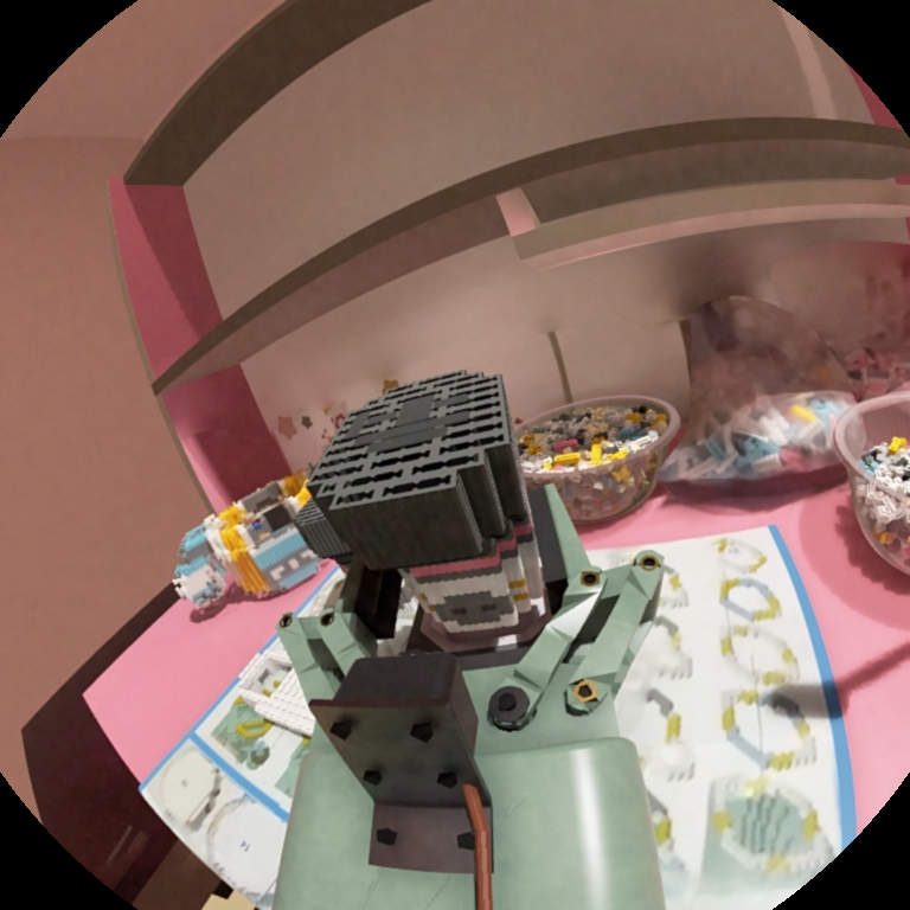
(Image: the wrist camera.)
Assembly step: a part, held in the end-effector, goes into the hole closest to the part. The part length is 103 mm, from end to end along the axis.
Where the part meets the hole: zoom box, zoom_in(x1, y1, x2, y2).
zoom_in(240, 350, 700, 810)
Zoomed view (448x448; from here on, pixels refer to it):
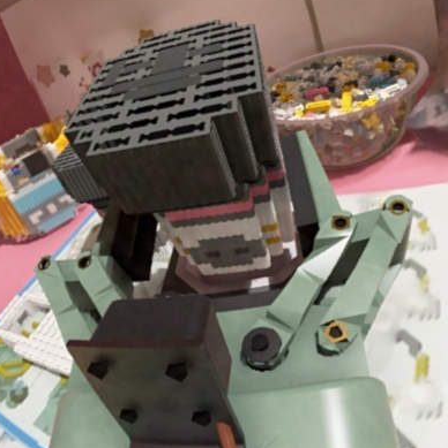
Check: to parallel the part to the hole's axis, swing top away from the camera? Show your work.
If it were straight, the part would be seen about 52° from end-on
It's seen about 39° from end-on
Its top leans 52 - 39 = 13° towards the camera, so its bottom points away from the camera
Answer: yes
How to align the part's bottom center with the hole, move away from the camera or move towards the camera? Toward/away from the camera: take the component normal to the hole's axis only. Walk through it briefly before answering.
Bottom at (237, 231), hole at (244, 242)
Gap along the axis ≈ 12.3 mm
Pushed straight in, it lands at (243, 247)
Its miss has a component of 4.6 px towards the camera
Scale that way ≈ 1.16 px/mm
Offset = 4.6 / 1.16 = 4.0 mm
Answer: away
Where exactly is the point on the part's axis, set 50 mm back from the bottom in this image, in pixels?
(210, 164)
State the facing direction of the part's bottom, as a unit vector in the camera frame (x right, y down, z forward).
[0.28, 0.81, 0.52]
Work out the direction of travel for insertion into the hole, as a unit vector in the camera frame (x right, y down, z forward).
[0.33, 0.89, 0.32]
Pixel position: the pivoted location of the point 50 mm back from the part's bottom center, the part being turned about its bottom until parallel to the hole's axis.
(205, 152)
